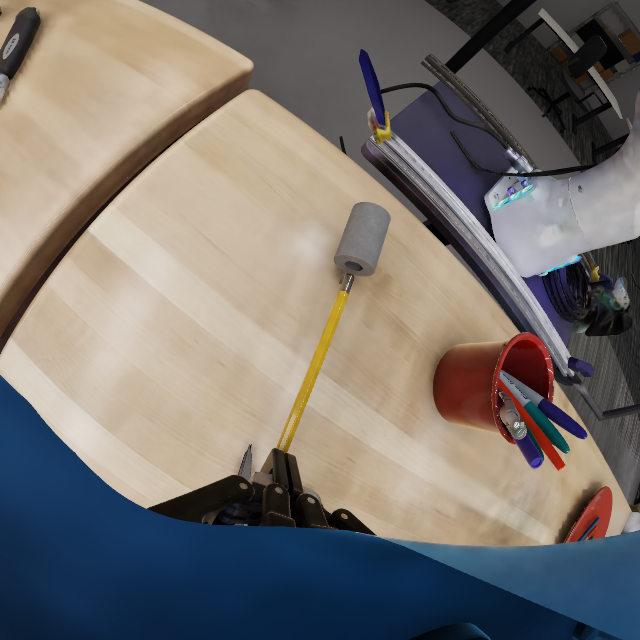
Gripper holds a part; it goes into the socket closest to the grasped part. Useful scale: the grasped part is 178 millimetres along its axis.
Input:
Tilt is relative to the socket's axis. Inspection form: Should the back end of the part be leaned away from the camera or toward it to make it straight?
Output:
The back end should be leaned 4.9° away from the camera.

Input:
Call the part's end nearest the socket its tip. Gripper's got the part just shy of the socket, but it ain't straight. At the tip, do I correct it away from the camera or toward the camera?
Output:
Toward

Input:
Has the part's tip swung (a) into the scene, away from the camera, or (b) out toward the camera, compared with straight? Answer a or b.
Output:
a

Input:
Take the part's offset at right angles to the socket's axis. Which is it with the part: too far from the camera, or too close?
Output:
Too far from the camera, 7.8 mm.

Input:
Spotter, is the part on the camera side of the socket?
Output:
No

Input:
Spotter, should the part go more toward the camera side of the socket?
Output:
Yes

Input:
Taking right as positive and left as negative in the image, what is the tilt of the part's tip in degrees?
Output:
1.9°
